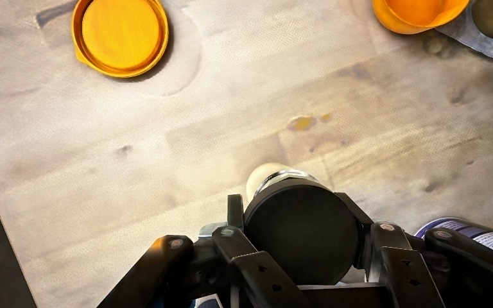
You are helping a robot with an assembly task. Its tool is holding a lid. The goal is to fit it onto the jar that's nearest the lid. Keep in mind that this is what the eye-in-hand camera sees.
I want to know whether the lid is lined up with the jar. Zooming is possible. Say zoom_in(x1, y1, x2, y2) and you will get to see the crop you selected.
zoom_in(200, 108, 400, 308)
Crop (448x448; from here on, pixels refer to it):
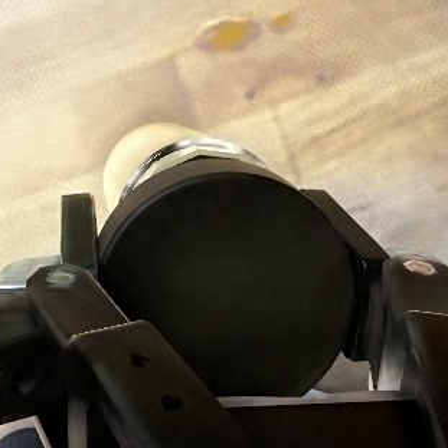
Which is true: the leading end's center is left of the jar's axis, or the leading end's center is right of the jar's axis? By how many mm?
left, 6.7 mm
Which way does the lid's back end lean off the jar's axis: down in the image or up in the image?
down
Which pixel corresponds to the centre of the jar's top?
(210, 233)
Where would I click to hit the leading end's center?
(212, 277)
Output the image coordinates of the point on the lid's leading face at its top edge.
(215, 157)
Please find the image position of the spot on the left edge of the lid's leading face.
(88, 280)
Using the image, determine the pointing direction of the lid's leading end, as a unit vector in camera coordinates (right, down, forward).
[-0.05, -0.13, 0.99]
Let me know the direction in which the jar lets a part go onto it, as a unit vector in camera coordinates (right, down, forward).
[-0.04, -0.04, 1.00]
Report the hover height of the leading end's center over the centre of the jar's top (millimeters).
37.5 mm
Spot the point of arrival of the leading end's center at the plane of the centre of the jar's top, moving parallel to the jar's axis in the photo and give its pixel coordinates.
(184, 236)
